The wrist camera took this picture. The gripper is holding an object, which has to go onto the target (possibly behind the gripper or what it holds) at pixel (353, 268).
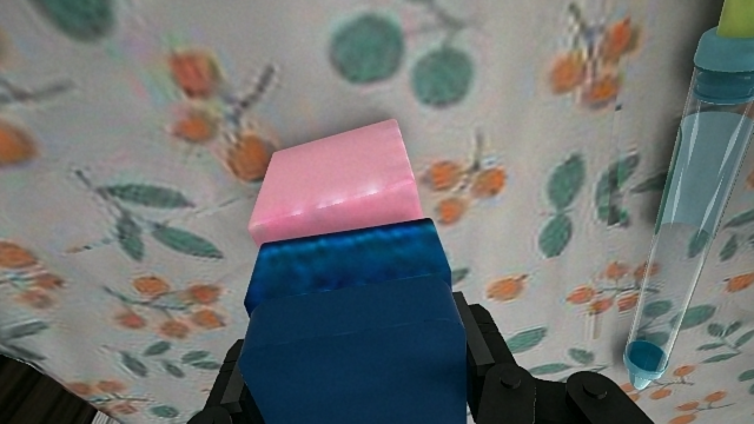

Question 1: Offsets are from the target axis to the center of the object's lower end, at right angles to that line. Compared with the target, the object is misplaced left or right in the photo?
Right

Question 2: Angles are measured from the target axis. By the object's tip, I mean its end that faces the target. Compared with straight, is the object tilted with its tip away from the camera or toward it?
It's tilted with its tip away from the camera.

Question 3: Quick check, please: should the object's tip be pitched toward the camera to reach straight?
Yes

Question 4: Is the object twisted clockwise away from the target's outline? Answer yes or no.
Yes
